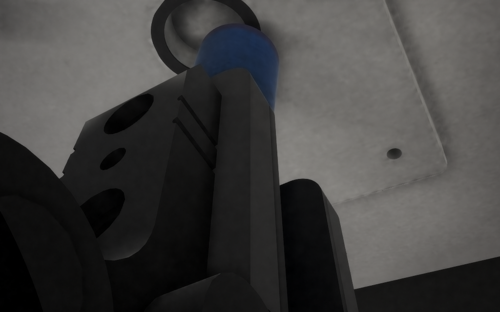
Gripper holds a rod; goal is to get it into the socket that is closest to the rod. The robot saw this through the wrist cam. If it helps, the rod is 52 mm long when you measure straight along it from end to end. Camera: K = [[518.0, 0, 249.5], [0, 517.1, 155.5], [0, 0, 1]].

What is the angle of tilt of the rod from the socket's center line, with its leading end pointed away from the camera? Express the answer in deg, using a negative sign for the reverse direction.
-1
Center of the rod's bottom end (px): x=239, y=59
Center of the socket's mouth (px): x=206, y=38
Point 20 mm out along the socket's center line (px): x=189, y=95
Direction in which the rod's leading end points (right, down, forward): [0.10, -0.66, 0.74]
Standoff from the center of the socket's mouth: 4.8 mm
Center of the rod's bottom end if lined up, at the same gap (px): x=202, y=50
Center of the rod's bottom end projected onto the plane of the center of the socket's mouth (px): x=241, y=47
